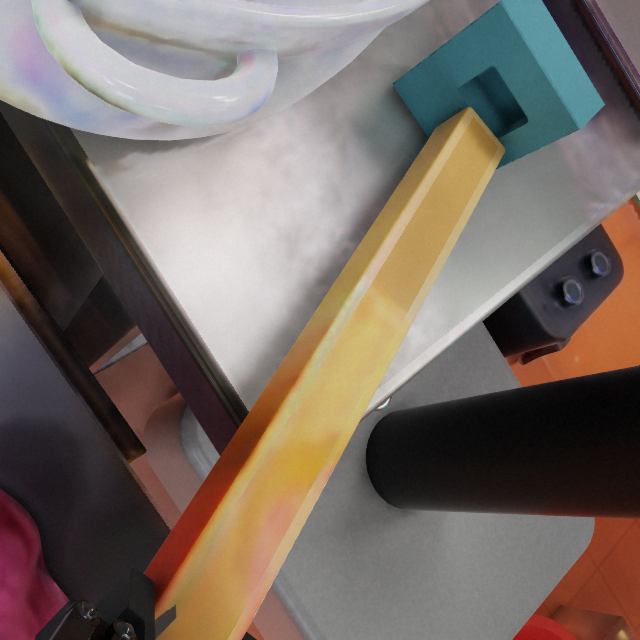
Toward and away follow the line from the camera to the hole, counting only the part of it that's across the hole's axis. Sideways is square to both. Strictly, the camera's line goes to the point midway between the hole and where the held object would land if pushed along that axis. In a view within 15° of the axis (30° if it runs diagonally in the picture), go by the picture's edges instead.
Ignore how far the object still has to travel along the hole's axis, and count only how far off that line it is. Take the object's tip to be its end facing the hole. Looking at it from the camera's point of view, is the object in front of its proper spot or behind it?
behind
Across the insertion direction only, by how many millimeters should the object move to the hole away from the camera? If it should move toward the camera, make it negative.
-16.9 mm
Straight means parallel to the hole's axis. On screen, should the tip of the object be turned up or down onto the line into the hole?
down
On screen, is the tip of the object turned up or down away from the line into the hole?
up
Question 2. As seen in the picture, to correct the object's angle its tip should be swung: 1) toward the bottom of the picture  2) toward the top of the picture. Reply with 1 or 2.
1
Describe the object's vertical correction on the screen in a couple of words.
Move it up
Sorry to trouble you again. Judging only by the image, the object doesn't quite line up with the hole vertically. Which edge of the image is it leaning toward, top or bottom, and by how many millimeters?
Bottom, 4.3 mm
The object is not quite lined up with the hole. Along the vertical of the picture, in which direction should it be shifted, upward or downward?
Upward
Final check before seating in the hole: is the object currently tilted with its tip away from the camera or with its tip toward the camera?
It is tilted with its tip 6.2° away from the camera.
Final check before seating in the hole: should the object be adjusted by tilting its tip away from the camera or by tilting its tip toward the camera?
It should be adjusted by tilting its tip 6.2° toward the camera.
